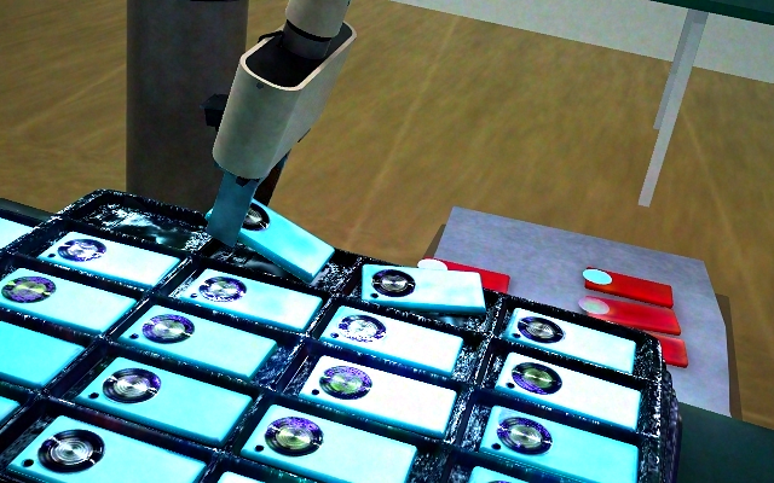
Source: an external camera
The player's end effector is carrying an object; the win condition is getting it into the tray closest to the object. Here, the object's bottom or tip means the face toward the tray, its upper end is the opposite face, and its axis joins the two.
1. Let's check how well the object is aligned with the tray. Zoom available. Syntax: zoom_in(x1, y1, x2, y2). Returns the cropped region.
zoom_in(110, 110, 440, 440)
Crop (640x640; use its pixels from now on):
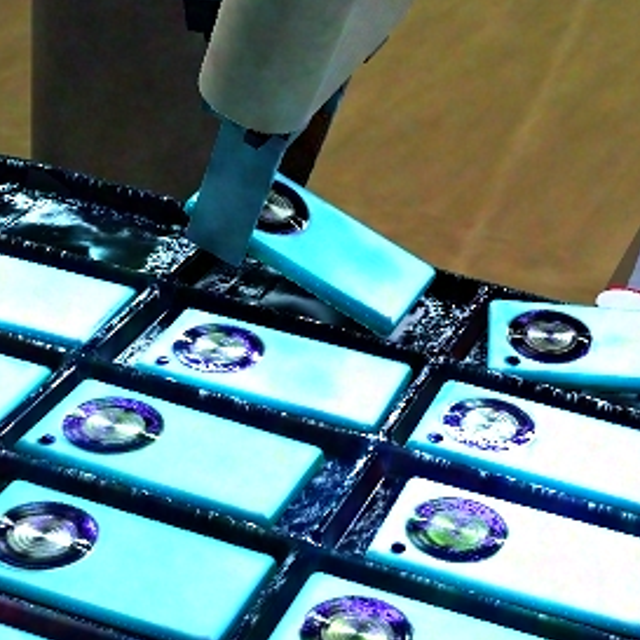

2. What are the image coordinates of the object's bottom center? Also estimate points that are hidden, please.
(310,247)

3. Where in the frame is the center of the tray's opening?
(330,282)

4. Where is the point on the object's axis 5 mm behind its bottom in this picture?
(314,239)

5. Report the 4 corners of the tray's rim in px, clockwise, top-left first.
(169,279), (236,218), (484,284), (435,353)

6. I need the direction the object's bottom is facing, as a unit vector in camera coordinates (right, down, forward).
[-0.41, 0.71, 0.57]

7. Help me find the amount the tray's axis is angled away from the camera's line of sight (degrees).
60.5°

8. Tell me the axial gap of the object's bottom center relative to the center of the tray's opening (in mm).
20.1 mm

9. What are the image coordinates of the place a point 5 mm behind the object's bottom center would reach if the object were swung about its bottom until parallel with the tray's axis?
(311,237)

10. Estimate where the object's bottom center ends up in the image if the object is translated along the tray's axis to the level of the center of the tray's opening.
(307,286)

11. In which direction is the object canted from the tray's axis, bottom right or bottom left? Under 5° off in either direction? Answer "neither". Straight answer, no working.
Left

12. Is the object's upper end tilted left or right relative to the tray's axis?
Right

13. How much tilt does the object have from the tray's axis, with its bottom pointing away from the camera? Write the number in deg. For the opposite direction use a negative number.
11.0

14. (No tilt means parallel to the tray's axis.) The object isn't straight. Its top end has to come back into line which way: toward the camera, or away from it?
away
